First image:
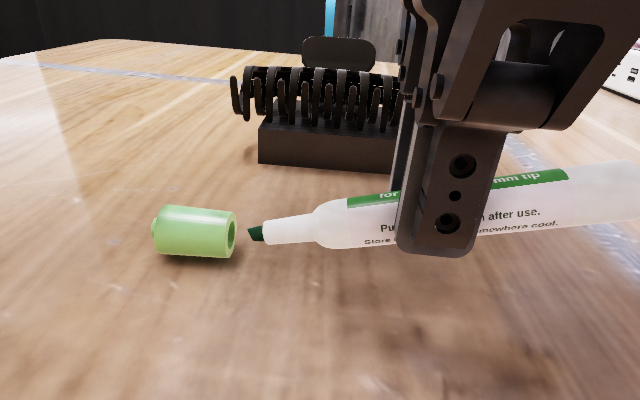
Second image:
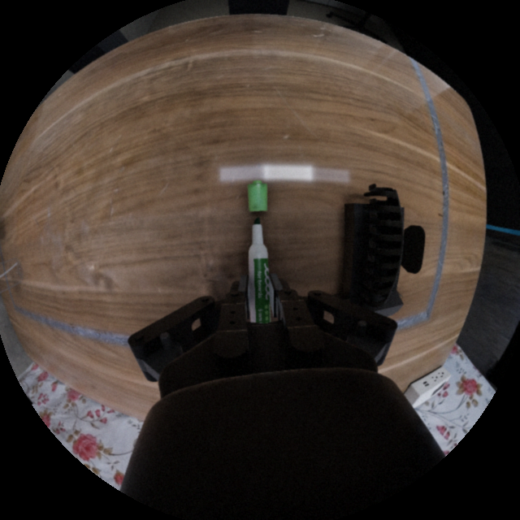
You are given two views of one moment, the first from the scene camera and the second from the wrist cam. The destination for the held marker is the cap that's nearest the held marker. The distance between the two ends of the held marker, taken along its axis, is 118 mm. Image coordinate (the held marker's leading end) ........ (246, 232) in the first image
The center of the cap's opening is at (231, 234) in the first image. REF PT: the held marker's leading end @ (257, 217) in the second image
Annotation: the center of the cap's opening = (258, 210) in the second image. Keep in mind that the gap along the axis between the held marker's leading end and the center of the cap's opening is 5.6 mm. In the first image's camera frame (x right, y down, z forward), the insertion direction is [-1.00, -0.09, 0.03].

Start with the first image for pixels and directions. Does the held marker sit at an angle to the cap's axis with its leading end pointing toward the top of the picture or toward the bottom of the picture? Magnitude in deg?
12° down

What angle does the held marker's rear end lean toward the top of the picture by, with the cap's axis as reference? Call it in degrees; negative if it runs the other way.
12

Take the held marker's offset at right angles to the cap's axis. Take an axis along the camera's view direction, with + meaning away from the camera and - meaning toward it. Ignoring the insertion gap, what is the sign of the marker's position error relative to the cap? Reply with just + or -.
-

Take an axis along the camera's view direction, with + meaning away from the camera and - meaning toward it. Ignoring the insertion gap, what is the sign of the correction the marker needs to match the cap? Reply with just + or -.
+

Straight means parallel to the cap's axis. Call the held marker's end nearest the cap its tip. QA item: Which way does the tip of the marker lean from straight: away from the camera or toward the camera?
The tip leans 8° away from the camera.
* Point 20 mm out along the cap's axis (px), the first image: (289, 240)
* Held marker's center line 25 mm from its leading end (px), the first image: (320, 224)
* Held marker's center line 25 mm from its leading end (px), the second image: (258, 246)
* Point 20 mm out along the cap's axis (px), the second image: (259, 233)
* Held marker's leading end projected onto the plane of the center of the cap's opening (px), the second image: (257, 210)
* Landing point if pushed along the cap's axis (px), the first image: (230, 231)
